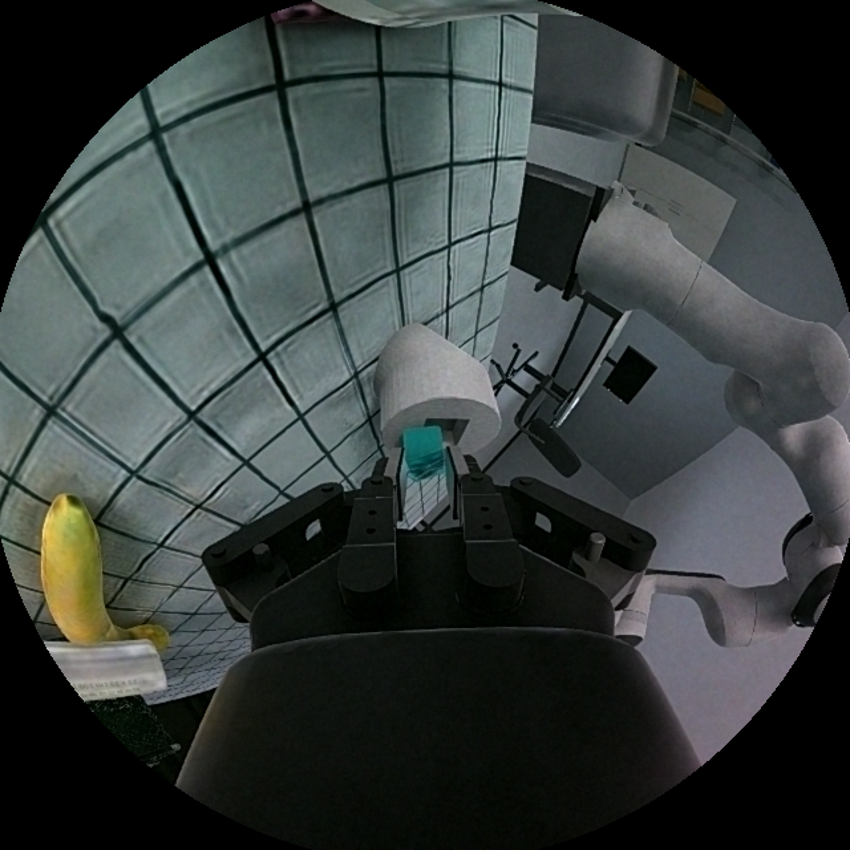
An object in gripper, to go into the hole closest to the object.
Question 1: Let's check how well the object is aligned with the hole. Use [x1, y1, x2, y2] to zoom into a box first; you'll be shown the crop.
[360, 360, 520, 520]
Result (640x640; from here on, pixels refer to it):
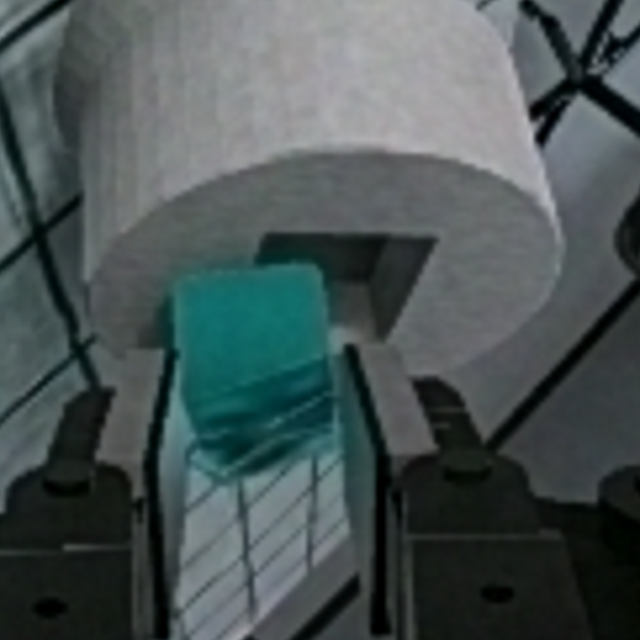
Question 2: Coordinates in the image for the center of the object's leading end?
[256, 321]
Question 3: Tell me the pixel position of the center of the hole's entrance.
[327, 298]
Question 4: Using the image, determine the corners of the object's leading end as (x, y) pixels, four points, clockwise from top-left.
[172, 276], [318, 258], [329, 360], [202, 375]
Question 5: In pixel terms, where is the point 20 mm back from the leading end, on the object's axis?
[267, 447]
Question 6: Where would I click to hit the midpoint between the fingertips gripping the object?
[264, 437]
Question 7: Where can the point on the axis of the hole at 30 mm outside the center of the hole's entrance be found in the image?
[354, 496]
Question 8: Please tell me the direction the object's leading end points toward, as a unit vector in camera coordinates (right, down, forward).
[-0.08, -0.82, 0.56]
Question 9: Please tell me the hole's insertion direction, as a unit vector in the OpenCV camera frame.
[-0.09, -0.83, 0.55]
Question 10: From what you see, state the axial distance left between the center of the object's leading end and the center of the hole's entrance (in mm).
0.4 mm
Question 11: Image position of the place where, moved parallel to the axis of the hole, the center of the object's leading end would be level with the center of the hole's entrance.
[256, 318]
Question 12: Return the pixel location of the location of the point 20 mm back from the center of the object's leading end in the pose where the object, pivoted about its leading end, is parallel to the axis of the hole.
[269, 448]
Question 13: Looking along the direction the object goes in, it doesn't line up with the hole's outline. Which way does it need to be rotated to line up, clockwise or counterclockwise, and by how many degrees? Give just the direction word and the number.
clockwise 16
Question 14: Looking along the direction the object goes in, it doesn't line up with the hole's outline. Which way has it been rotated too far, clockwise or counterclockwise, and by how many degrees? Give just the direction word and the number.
counterclockwise 16
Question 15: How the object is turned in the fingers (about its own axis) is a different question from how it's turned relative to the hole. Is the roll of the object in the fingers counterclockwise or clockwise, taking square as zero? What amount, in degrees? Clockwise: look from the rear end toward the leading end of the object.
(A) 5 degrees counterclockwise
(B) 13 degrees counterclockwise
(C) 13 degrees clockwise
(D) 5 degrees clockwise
A
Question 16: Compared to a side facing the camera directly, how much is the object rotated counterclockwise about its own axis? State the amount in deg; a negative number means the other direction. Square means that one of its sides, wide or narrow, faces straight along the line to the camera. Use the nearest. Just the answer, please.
+4
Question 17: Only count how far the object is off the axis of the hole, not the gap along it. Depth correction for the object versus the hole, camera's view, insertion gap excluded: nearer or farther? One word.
nearer
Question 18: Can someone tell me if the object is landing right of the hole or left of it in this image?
It's landing left of it.
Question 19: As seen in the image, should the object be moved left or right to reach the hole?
Right
